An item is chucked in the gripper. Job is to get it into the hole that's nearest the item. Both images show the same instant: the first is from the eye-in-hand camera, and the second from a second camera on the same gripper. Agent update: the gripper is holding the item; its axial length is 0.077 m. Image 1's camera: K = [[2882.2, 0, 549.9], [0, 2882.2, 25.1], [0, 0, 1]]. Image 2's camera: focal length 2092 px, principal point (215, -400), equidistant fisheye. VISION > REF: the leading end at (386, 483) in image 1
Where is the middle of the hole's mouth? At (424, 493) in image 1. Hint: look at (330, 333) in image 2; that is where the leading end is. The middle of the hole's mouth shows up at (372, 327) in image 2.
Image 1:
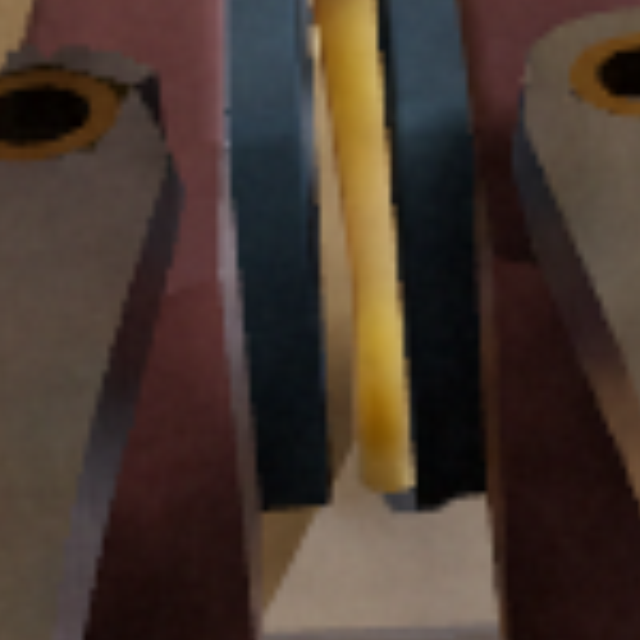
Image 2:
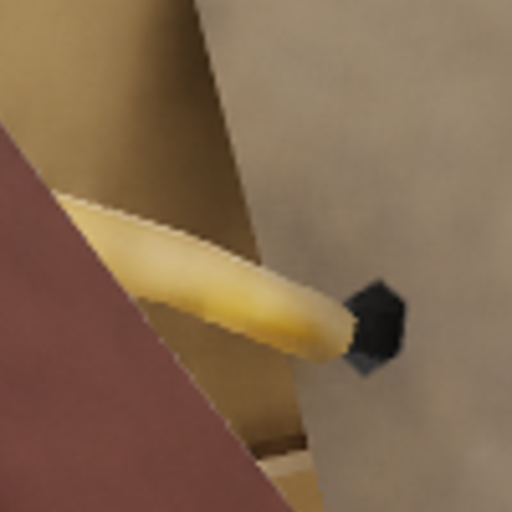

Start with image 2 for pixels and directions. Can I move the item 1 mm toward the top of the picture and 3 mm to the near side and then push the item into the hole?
No. Swing the item's rear end 6.4° toward the bottom of the picture and 4.6° to the far side, pivoting on its leading end. Then make that move, and slide it straight in.
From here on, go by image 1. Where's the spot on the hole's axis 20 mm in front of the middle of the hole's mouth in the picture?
(368, 207)
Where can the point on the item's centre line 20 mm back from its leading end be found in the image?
(373, 192)
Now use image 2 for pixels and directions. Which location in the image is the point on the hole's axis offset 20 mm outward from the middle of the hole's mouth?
(106, 269)
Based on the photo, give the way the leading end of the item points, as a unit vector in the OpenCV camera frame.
[0.63, 0.48, 0.61]
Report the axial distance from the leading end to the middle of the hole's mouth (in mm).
0
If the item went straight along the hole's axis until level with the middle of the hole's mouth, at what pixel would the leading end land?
(334, 334)
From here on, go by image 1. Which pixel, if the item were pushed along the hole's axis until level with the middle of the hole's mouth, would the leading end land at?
(387, 488)
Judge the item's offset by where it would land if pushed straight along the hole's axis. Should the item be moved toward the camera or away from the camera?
toward the camera
